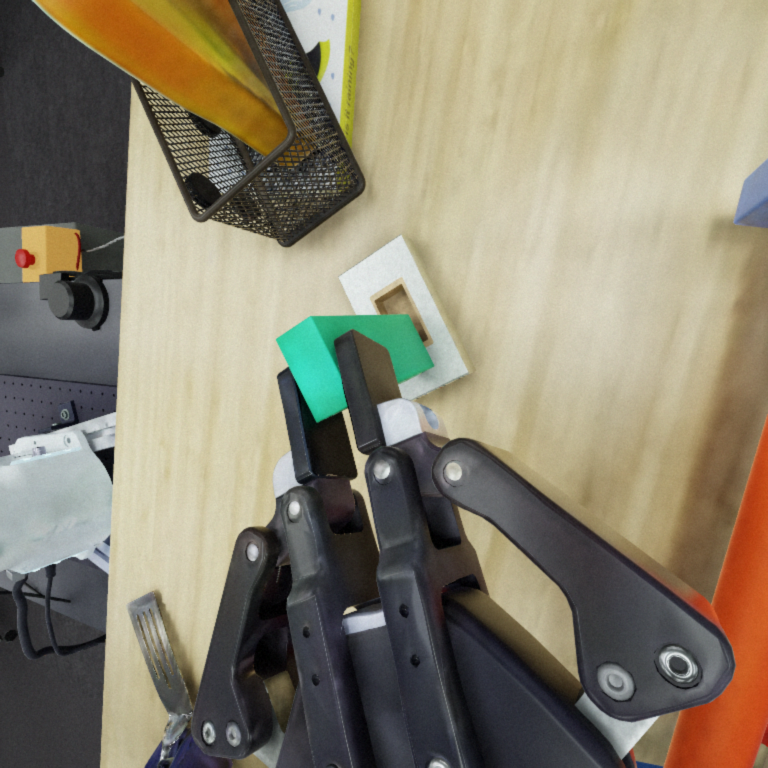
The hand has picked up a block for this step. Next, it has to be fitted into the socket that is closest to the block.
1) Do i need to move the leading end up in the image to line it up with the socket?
yes
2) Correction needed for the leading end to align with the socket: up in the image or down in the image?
up
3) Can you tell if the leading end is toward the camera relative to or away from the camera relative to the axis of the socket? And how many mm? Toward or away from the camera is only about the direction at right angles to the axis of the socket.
toward, 6.0 mm
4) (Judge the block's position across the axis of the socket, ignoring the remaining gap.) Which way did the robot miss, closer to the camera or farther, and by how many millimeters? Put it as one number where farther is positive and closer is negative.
-6.0 mm
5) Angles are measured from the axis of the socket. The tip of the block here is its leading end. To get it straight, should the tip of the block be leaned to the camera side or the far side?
Lean it 1.6° to the camera side.
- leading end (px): (409, 347)
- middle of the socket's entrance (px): (400, 319)
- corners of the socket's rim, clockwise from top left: (373, 300), (401, 283), (428, 339), (399, 354)
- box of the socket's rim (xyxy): [373, 283, 428, 354]
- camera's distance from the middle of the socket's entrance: 21.4 cm
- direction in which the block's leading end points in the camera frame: [0.37, -0.15, 0.92]
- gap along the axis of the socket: 3.6 mm
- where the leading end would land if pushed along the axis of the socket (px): (411, 346)
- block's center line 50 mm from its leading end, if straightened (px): (363, 350)
